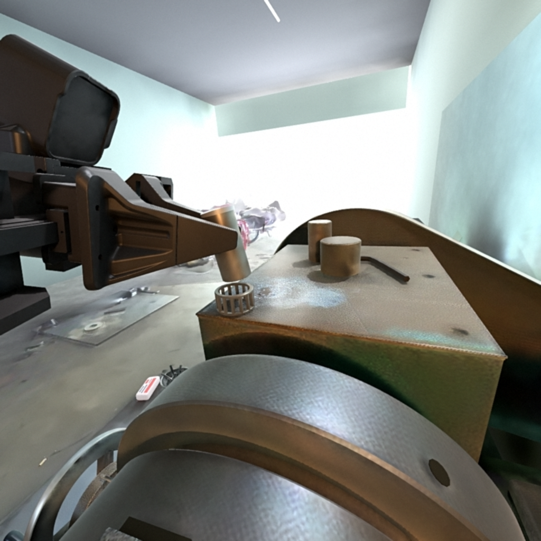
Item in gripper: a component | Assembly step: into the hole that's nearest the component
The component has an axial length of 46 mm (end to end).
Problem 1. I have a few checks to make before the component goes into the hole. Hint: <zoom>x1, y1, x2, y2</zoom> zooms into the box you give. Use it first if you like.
<zoom>150, 180, 300, 330</zoom>
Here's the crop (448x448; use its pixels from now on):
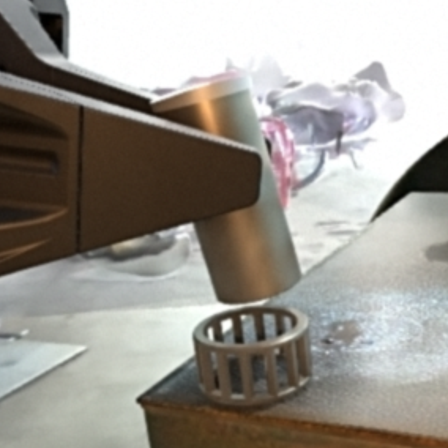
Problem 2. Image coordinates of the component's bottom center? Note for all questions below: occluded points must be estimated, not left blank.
[260, 288]
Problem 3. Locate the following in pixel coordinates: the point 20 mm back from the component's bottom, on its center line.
[235, 204]
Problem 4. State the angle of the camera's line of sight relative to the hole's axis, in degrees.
69
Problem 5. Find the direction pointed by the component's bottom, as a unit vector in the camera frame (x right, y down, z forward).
[0.24, 0.93, 0.28]
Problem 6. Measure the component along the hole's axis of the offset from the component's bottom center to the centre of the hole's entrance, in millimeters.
5
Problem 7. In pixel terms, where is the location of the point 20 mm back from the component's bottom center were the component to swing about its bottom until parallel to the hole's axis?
[250, 202]
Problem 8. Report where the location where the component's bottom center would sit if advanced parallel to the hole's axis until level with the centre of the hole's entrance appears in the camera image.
[262, 307]
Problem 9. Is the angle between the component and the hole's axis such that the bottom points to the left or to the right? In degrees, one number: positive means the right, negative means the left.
10
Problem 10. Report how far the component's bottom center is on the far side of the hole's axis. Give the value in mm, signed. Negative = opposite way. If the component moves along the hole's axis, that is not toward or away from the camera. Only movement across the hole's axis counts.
10
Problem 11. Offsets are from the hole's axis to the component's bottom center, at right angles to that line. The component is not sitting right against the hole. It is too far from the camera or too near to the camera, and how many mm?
Too far from the camera, by 10 mm.
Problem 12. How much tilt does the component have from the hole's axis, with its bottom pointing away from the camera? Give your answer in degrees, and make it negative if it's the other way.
-3
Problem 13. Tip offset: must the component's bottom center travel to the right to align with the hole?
no
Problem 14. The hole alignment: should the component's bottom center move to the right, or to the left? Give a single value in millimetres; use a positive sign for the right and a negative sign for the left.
-3
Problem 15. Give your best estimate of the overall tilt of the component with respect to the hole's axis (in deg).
10
